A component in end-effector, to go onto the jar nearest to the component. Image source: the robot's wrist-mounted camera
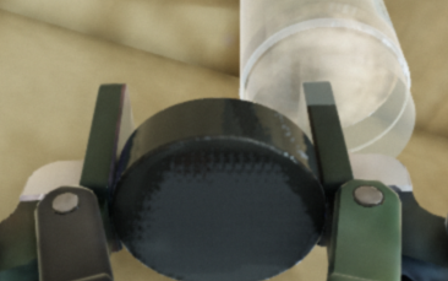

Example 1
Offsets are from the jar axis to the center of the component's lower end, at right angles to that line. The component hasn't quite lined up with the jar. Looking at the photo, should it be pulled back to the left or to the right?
It should be pulled back to the right.
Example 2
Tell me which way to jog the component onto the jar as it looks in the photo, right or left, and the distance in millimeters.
Right, 26.0 millimeters
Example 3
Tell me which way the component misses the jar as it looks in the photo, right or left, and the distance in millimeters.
Left, 26.0 millimeters
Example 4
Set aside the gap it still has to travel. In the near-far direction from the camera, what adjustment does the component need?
Move it nearer the camera.
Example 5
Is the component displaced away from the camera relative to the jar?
Yes
